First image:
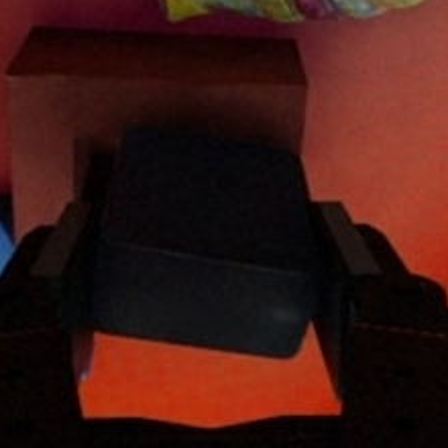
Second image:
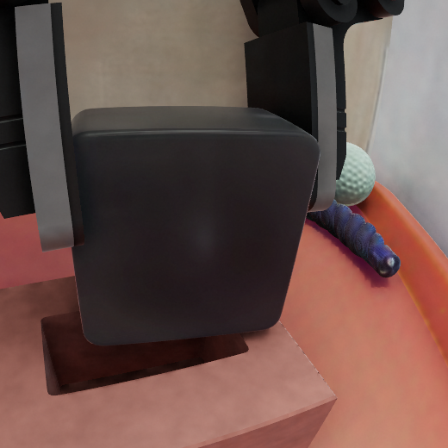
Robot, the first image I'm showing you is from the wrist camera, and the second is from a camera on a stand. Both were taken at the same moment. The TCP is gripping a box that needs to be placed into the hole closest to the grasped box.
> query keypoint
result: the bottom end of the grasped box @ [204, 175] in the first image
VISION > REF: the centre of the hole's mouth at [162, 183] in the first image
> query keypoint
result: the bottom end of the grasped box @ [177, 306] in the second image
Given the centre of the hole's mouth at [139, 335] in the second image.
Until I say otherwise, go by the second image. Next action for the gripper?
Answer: Turn the box 8 deg counterclockwise, as seen from its back end. Move the box 8.3 mm left and 7.1 mm toward the camera. Then push it straight in.
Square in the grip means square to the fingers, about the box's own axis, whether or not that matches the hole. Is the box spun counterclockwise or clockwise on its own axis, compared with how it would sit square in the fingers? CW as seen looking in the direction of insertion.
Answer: clockwise
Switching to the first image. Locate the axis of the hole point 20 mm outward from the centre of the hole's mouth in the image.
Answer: [156, 234]
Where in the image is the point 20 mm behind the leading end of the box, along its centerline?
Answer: [204, 227]
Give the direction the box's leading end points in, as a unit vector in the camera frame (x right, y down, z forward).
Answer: [-0.03, -0.39, 0.92]
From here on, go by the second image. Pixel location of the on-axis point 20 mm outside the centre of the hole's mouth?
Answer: [137, 258]
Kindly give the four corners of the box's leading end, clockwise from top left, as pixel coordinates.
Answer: [88, 283], [243, 272], [275, 331], [89, 350]
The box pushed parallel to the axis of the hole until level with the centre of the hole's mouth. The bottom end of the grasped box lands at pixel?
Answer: [176, 314]
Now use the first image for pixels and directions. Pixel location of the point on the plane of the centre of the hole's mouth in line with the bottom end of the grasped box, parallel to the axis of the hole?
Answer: [204, 169]
